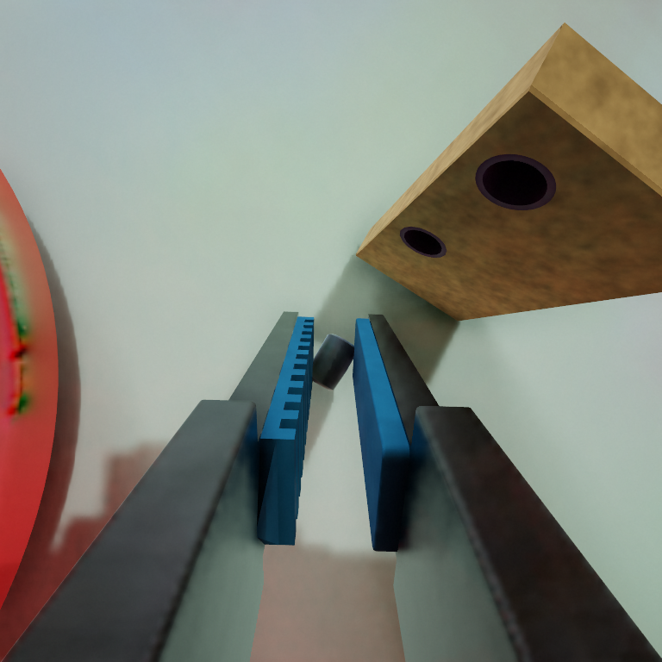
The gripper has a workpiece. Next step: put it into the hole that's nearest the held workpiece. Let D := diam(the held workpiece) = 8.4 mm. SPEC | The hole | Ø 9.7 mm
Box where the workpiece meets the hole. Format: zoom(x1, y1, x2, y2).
zoom(230, 170, 500, 440)
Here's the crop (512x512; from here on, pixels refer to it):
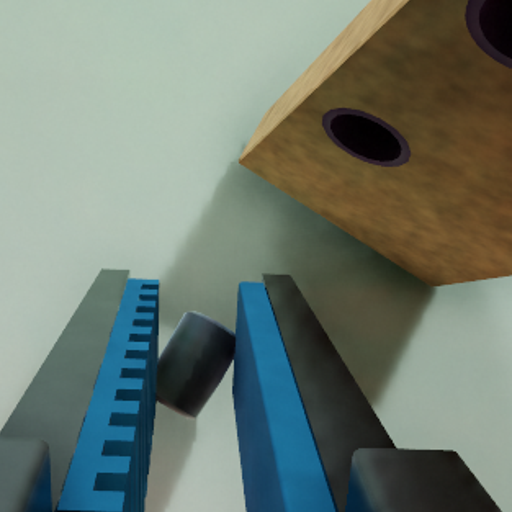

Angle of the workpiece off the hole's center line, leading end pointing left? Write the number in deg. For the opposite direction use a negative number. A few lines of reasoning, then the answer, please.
Leading end at [215, 324]
10 mm back along its center line: [177, 391]
If it were straight, that would be at [178, 391]
The difference has a component of 1.3 px left
At about 7.76 px/mm, that's 1.3 / 7.76 = 0.2 mm
Its rear end leans asin(0.2 / 10) = 1° that way, so its leading end points right
=> -1

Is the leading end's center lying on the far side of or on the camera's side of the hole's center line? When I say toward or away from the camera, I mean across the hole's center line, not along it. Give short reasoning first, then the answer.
Leading end at [215, 324], hole at [365, 138]
Gap along the axis ≈ 29.6 mm
Pushed straight in, it lands at [319, 138]
Its miss has a component of 20.5 px away from the camera
Scale that way ≈ 3.49 px/mm
Offset = 20.5 / 3.49 = 5.9 mm
=> far side

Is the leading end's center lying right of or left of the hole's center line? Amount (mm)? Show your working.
Leading end at [215, 324], hole at [365, 138]
Gap along the axis ≈ 29.6 mm
Pushed straight in, it lands at [319, 138]
Its miss has a component of 39.9 px left
Scale that way ≈ 7.56 px/mm
Offset = 39.9 / 7.56 = 5.3 mm
=> left, 5.3 mm
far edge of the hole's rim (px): [355, 153]
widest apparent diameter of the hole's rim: 76 px
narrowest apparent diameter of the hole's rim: 36 px
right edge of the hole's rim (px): [399, 156]
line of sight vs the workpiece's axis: 82°
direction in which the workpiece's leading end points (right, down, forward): [0.50, -0.85, 0.14]
